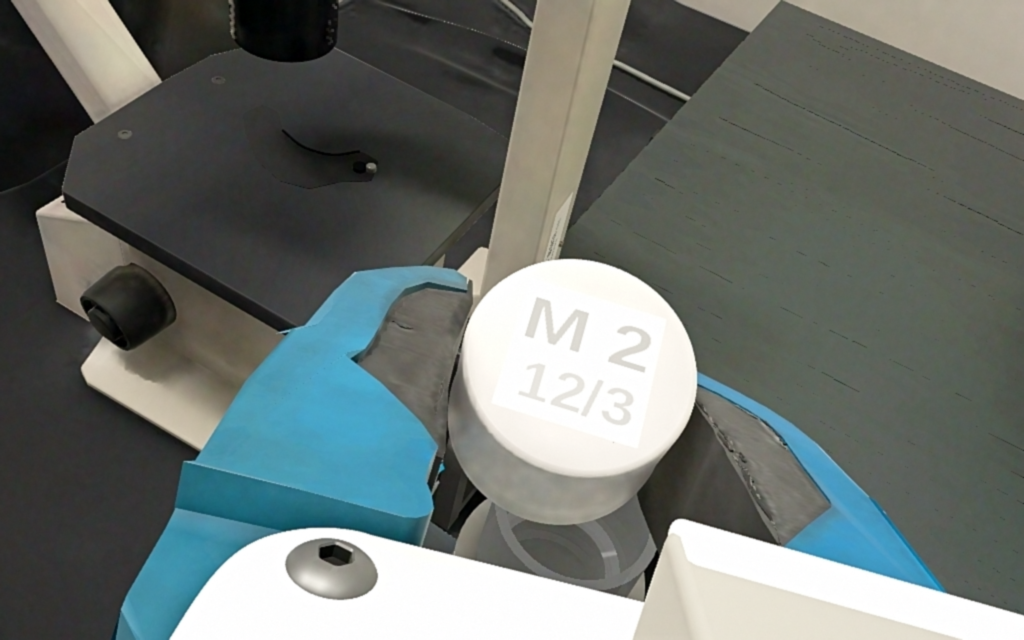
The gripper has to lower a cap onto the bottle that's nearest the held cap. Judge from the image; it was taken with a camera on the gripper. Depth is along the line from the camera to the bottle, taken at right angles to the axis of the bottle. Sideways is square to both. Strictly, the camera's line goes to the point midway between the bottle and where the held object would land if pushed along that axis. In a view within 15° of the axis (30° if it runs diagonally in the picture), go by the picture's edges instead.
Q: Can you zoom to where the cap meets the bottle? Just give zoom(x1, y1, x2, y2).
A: zoom(340, 210, 770, 640)
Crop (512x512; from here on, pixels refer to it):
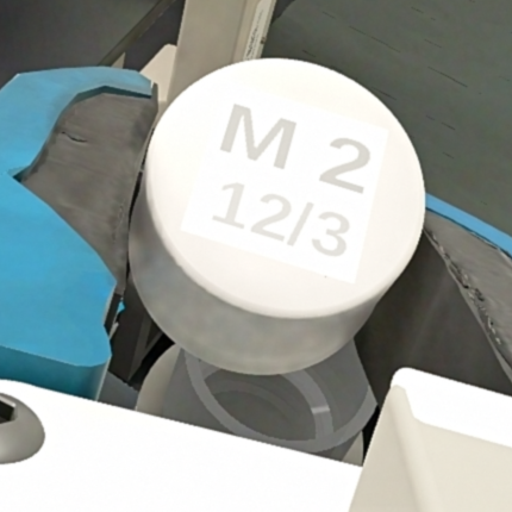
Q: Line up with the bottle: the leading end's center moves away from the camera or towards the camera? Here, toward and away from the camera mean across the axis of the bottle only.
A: towards
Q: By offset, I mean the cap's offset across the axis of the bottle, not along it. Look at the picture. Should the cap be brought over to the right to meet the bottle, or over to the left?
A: right
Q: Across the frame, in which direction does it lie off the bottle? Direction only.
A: left
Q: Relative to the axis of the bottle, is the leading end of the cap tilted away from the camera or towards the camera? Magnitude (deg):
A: away, 15.8°
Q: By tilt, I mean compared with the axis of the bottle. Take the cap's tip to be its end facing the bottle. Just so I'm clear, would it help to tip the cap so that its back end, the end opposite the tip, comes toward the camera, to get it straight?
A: No
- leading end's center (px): (256, 246)
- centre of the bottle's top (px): (284, 357)
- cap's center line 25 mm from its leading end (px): (285, 184)
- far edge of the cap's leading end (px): (303, 144)
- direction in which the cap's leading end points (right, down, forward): [-0.12, 0.45, 0.89]
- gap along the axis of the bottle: 20.9 mm
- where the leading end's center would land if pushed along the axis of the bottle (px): (230, 315)
